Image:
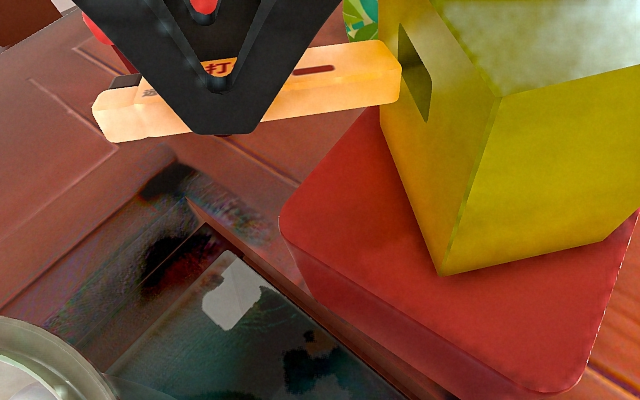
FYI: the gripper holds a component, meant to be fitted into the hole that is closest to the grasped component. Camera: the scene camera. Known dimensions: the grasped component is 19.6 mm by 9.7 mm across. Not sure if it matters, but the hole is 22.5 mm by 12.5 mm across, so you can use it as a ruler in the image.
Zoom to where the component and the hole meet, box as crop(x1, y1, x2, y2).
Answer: crop(240, 0, 480, 240)
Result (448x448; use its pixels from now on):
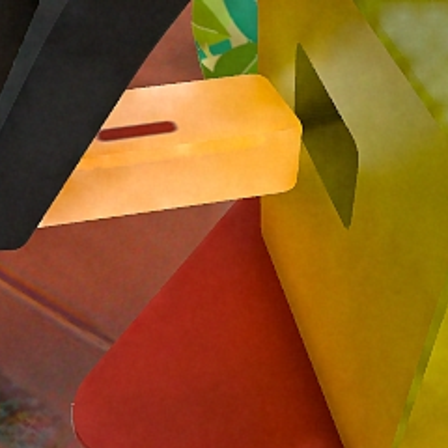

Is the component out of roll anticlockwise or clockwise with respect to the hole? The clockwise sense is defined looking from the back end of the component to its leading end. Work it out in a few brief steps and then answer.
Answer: Across its leading end, its midline runs from (280, 160) to (285, 94)
Matched to the hole, that would run from (278, 157) to (287, 97)
So it's rolled about 11° anticlockwise
=> Anticlockwise

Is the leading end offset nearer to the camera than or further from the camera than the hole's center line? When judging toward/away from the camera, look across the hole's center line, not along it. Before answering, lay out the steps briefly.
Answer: Leading end at (282, 128), hole at (322, 135)
Gap along the axis ≈ 1.1 mm
Pushed straight in, it lands at (290, 126)
Its miss has a component of 30.5 px further from the camera
Scale that way ≈ 2.05 px/mm
Offset = 30.5 / 2.05 = 14.9 mm
=> Further

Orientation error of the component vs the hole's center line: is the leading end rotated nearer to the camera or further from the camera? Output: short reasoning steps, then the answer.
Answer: If it were straight, the component would be seen about 77° from end-on
It's seen about 72° from end-on
Its back end leans 77 - 72 = 5° nearer to the camera, so its leading end points further from the camera
=> Further

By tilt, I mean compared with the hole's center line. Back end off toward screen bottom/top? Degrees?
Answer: Toward screen top, 5°

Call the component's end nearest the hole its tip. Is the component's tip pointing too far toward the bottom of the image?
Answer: Yes
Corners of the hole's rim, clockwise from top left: (296, 36), (360, 150), (349, 236), (293, 123)
